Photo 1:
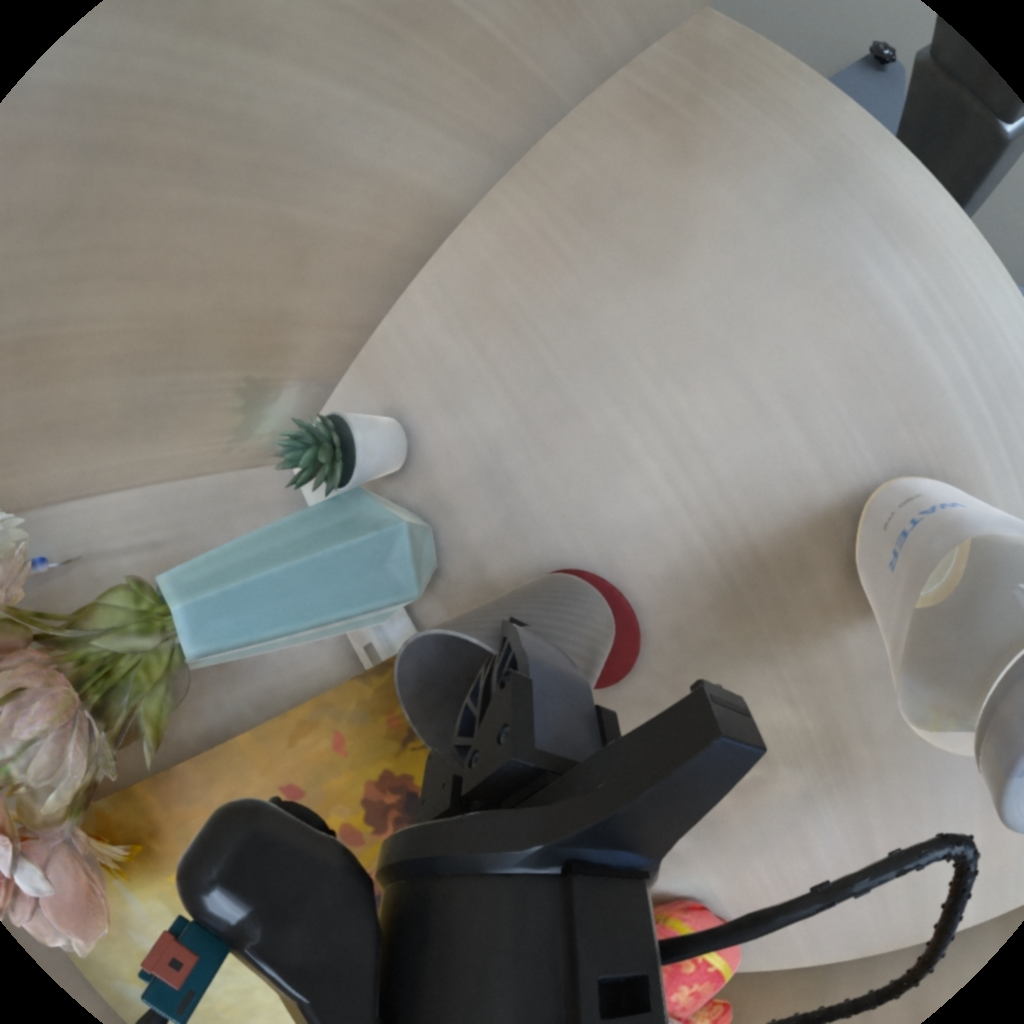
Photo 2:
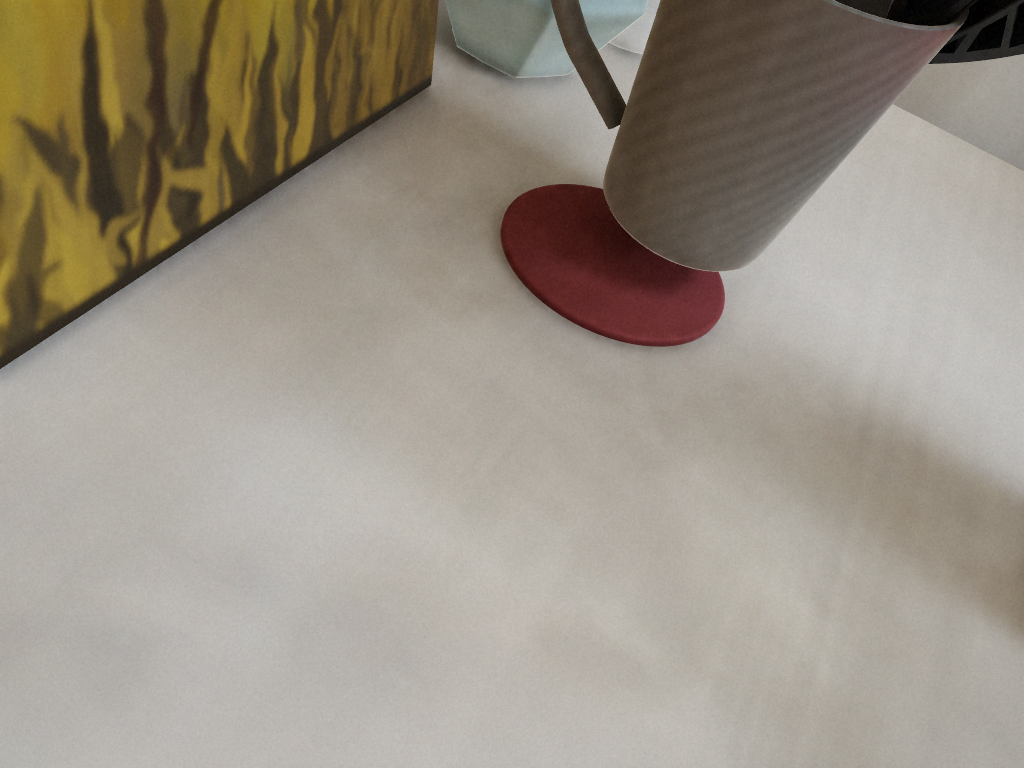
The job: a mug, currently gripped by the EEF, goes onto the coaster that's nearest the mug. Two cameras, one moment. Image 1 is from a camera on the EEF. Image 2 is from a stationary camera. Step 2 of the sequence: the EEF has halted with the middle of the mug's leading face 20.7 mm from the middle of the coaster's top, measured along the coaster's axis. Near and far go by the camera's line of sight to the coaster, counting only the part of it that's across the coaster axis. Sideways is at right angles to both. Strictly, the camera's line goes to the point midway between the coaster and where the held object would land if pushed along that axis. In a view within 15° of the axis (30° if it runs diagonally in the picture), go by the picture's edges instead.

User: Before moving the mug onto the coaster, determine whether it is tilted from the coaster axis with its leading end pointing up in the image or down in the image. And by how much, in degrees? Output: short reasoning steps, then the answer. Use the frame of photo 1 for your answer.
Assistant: Leading end at (566, 620)
20 mm back along its center line: (552, 635)
If it were straight, that would be at (550, 633)
The difference has a component of 1.9 px down in the image
At about 1.72 px/mm, that's 1.9 / 1.72 = 1.1 mm
Its rear end leans asin(1.1 / 20) = 3° that way, so its leading end points up in the image
Final answer: 3 degrees up
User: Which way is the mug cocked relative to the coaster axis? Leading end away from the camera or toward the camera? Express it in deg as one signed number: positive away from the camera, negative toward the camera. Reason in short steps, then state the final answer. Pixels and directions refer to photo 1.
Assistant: Leading end at (566, 620)
20 mm back along its center line: (552, 635)
If it were straight, that would be at (550, 633)
The difference has a component of 0.2 px toward the camera
At about 1.35 px/mm, that's 0.2 / 1.35 = 0.1 mm
Its rear end leans asin(0.1 / 20) = 0° that way
Final answer: 0
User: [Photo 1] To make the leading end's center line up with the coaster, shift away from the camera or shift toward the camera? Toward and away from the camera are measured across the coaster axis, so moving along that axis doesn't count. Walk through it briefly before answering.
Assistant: Photo 1: leading end at (566, 620), coaster at (576, 633)
Photo 2: leading end at (681, 214), coaster at (616, 256)
Let g be the gap along the axis, d the offset away from photo 1's camera, and s the offset downward in photo 1
s ≈ -10.2 mm
In photo 1 it looks -1.0 mm out along the axis: 0.6 g + 0.8 d + 0.02 s = -1.0
In photo 2 it looks 24.1 mm out along the axis: 0.84 g - 0.08 d - 0.53 s = 24.1
Solving: g = 20.7 mm, d = -16.5 mm
Final answer: away
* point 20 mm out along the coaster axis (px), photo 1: (562, 646)
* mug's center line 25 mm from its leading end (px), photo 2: (711, 159)
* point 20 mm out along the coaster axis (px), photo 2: (637, 213)
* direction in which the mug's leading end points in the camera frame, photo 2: [-0.30, 0.64, 0.71]
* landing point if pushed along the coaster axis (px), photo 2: (659, 257)
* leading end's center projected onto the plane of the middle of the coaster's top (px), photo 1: (581, 608)
